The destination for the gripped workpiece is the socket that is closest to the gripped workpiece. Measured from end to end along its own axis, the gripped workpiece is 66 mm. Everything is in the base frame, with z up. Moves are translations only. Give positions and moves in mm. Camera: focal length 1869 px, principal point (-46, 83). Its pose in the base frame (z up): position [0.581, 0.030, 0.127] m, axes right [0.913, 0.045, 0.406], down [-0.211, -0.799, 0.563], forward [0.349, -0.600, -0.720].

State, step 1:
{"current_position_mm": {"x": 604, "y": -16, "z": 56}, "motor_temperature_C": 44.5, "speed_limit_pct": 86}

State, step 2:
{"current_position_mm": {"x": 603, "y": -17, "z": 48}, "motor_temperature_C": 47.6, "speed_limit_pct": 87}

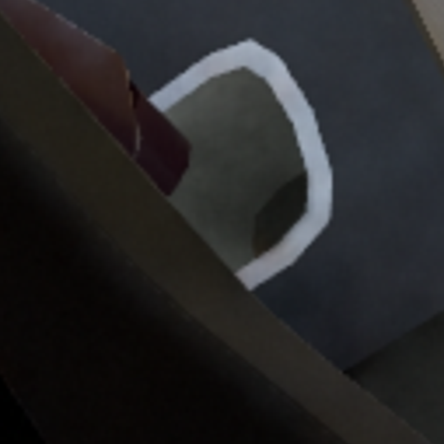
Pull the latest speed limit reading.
87%
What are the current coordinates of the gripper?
{"x": 603, "y": -17, "z": 48}
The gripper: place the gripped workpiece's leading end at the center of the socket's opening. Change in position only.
{"x": 6, "y": -4, "z": -3}
